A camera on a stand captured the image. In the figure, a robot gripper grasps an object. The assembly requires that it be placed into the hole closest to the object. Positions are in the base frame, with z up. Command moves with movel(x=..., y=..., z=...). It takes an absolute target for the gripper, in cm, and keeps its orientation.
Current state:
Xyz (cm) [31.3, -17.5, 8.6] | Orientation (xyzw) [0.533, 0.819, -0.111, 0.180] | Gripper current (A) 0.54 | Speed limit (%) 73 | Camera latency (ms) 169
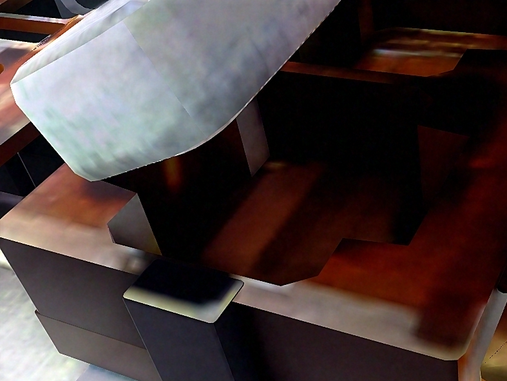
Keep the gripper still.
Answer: movel(x=31.3, y=-17.5, z=8.6)

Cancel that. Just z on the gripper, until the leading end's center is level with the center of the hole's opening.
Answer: movel(x=31.3, y=-17.5, z=6.5)
